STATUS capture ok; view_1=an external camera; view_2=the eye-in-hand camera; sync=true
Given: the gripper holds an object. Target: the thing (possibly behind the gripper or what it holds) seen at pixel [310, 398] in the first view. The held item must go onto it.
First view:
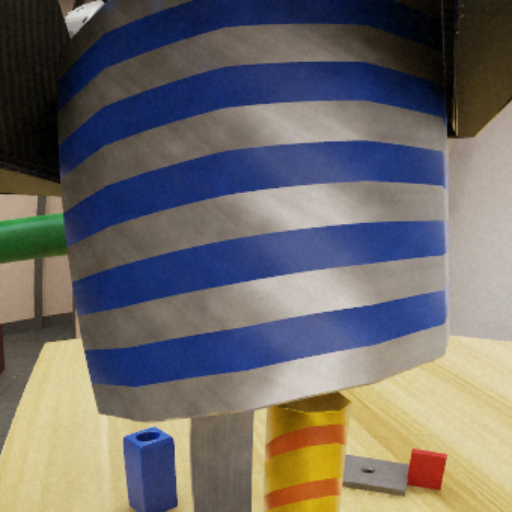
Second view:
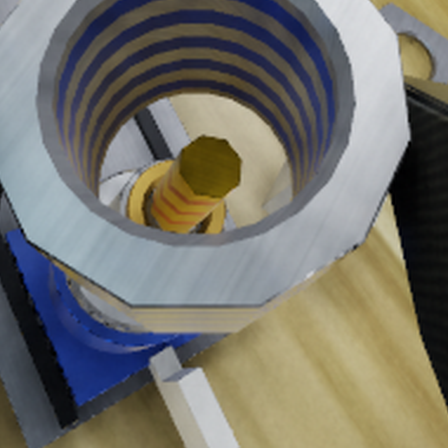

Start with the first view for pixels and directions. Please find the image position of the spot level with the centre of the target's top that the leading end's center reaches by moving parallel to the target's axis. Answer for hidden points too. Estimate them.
[269, 405]
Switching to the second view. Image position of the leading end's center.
[195, 184]
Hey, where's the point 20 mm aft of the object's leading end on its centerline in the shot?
[195, 149]
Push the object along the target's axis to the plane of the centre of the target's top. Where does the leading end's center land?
[187, 194]
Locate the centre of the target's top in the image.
[211, 166]
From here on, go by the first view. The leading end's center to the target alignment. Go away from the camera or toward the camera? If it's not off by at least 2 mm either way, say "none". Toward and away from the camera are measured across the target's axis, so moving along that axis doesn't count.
away
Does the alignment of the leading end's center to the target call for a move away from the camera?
yes
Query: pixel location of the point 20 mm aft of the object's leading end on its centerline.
[258, 208]
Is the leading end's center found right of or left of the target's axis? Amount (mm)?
left, 5.7 mm
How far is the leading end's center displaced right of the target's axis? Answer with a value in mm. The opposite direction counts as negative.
-5.7
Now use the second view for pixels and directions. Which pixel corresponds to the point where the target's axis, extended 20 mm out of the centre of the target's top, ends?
[242, 130]
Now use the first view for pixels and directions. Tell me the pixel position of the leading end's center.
[272, 358]
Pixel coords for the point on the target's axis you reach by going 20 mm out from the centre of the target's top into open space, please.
[328, 259]
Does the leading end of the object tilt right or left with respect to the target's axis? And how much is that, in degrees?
right, 12°
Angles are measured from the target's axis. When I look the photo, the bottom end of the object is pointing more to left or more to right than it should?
right
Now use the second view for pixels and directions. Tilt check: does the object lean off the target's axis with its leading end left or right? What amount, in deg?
right, 13°
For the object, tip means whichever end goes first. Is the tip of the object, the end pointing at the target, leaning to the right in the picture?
Yes
